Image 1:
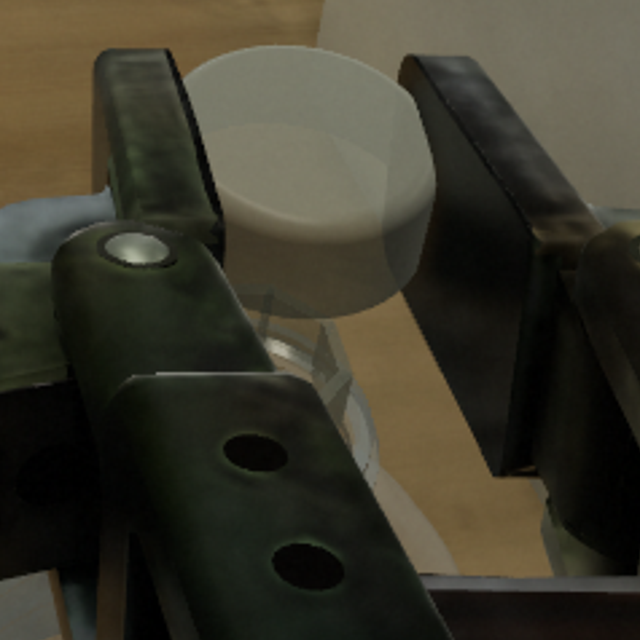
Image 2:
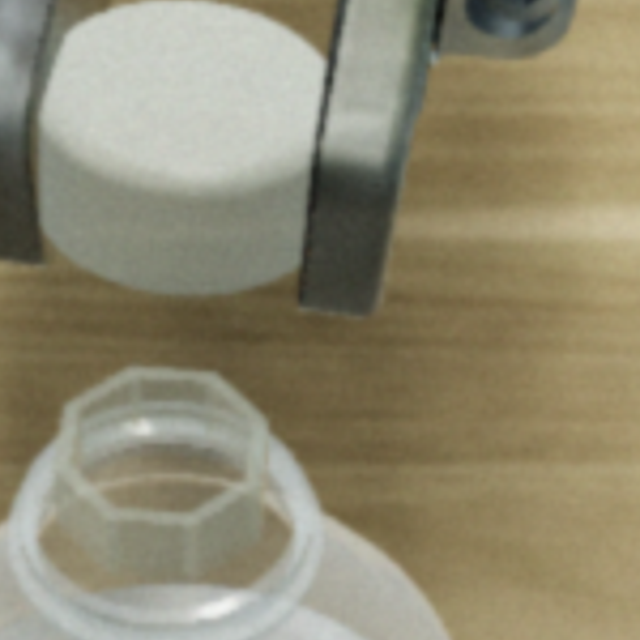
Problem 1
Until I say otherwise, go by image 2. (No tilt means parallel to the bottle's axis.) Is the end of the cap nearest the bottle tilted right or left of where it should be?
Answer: left
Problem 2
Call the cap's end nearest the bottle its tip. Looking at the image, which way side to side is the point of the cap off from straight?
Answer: Left
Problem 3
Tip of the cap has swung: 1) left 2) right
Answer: 1
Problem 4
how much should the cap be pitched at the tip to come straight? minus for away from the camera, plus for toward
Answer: -4°
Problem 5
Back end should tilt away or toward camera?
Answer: toward
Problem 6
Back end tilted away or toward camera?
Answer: away
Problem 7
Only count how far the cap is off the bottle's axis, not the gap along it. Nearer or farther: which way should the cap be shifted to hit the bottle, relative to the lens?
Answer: Nearer
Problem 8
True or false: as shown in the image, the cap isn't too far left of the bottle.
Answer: True
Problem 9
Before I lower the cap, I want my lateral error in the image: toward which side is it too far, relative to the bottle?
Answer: The right.
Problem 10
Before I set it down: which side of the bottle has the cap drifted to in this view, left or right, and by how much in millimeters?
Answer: Right, 2.4 millimeters
